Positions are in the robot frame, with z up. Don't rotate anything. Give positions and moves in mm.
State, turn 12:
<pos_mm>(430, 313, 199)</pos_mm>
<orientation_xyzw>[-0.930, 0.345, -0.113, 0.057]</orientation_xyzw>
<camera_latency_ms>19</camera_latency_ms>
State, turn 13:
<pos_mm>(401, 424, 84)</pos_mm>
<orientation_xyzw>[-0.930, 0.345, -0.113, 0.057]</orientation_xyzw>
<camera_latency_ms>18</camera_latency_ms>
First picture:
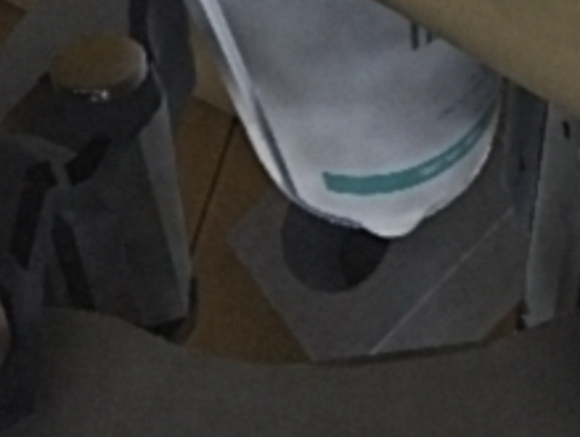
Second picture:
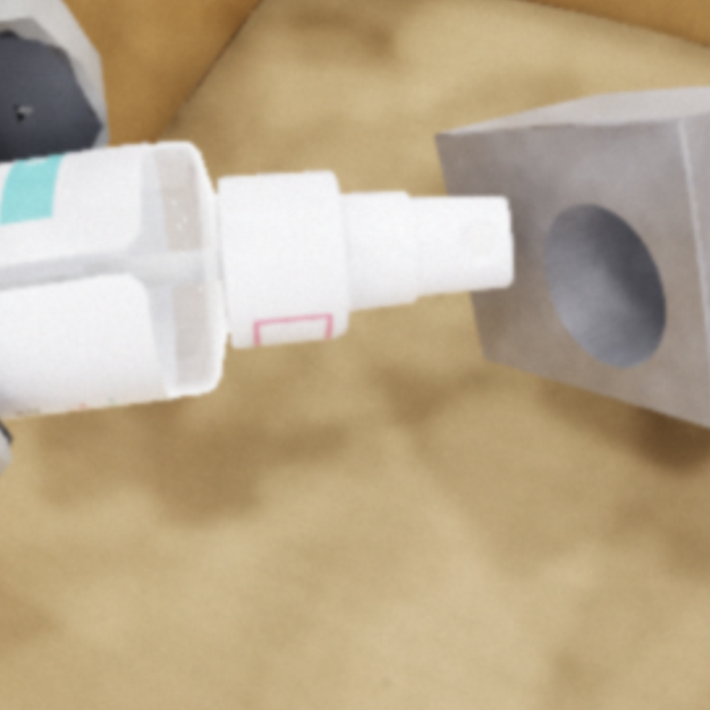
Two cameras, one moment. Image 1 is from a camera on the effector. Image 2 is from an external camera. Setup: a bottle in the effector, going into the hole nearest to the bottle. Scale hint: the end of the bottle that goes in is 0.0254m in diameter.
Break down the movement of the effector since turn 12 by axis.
(-29, 111, -115)

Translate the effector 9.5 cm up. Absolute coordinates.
(401, 424, 179)
